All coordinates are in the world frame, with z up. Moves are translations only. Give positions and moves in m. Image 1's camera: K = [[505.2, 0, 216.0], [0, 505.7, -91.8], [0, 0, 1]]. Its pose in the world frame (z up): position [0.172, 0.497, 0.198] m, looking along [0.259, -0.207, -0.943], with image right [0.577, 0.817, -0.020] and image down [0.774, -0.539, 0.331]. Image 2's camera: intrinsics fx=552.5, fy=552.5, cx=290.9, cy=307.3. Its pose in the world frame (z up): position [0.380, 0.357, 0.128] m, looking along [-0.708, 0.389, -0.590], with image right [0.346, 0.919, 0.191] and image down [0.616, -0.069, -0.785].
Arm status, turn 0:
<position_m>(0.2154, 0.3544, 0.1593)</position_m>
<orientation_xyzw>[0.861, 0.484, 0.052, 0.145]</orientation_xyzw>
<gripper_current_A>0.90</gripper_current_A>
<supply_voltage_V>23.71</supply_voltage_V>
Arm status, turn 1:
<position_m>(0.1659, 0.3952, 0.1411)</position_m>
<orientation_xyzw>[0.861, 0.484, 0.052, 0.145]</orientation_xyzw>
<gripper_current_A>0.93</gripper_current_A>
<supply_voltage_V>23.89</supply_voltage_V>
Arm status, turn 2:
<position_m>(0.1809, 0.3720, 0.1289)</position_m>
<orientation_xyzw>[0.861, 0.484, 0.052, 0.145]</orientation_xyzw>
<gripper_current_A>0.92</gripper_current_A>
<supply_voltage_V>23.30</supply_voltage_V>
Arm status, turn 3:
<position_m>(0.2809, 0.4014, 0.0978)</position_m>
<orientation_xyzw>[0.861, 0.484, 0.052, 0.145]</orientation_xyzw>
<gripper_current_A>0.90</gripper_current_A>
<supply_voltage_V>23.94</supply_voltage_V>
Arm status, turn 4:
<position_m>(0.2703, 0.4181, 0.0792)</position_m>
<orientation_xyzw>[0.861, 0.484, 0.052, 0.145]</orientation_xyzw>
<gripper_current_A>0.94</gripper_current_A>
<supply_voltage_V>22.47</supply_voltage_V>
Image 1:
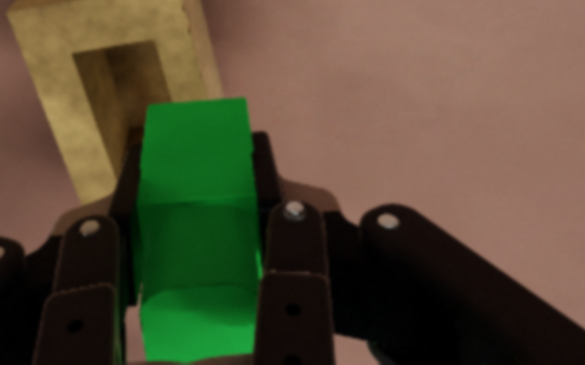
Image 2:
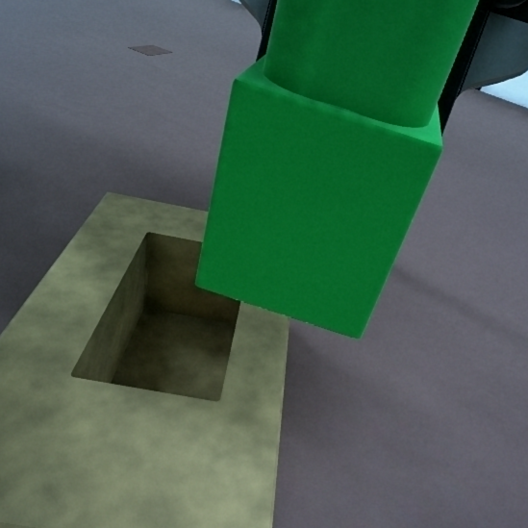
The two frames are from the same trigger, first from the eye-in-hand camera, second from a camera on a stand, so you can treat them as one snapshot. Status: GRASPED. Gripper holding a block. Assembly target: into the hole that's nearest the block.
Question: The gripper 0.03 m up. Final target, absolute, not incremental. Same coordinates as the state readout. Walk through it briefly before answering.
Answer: Now at (0.2703, 0.4181, 0.0792)
Move by (0.0000, 0.0000, 0.0300)
x: 0.2703 + 0.0000 = 0.2703
y: 0.4181 + 0.0000 = 0.4181
z: 0.0792 + 0.0300 = 0.1092
Final answer: (0.2703, 0.4181, 0.1092)

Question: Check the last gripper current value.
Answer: 0.94 A

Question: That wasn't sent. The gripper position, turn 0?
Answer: (0.2154, 0.3544, 0.1593)

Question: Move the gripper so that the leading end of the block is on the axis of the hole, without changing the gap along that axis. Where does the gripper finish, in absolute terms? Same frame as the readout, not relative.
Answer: (0.2540, 0.3945, 0.0792)
